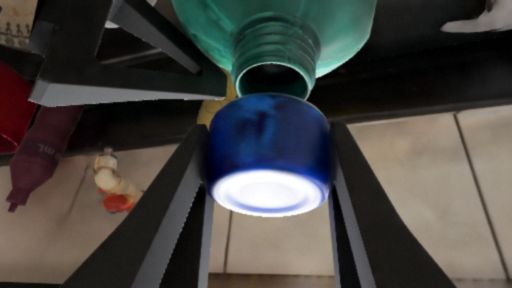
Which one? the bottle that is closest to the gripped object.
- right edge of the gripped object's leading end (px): x=328, y=135
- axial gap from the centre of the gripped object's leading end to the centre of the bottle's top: 23.1 mm
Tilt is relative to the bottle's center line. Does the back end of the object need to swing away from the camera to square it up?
Yes
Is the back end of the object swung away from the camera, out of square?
No
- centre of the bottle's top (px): x=272, y=89
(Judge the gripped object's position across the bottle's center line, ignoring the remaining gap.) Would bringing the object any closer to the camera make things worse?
Yes
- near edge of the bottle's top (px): x=274, y=60
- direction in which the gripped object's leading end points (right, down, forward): [0.05, -0.83, 0.55]
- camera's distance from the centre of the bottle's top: 11.1 cm
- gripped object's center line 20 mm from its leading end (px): x=266, y=195
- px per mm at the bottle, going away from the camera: 1.9
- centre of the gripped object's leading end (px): x=269, y=132
